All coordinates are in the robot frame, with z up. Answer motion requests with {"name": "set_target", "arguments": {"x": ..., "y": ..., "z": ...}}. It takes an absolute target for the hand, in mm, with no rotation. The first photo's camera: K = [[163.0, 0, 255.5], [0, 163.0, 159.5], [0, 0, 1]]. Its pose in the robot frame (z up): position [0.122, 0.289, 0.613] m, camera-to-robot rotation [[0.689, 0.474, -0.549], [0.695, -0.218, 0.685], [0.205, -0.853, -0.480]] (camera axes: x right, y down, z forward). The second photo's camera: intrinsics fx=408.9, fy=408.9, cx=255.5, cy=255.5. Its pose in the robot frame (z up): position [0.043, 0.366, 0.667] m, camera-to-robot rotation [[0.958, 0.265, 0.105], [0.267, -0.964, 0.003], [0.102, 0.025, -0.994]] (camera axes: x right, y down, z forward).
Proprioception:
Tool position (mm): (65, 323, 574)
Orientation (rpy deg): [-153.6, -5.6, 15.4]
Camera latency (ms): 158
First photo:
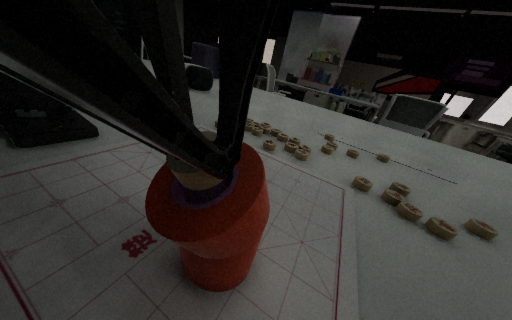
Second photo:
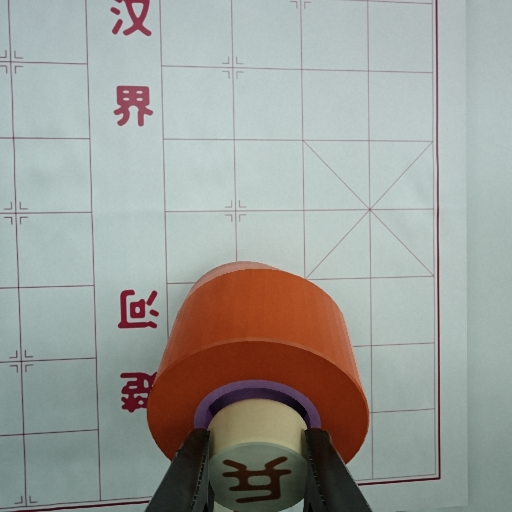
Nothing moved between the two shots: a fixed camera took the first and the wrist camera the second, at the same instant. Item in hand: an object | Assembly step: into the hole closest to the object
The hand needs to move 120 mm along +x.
{"name": "set_target", "arguments": {"x": 185, "y": 323, "z": 574}}
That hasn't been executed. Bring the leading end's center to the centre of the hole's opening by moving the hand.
{"name": "set_target", "arguments": {"x": 65, "y": 323, "z": 569}}
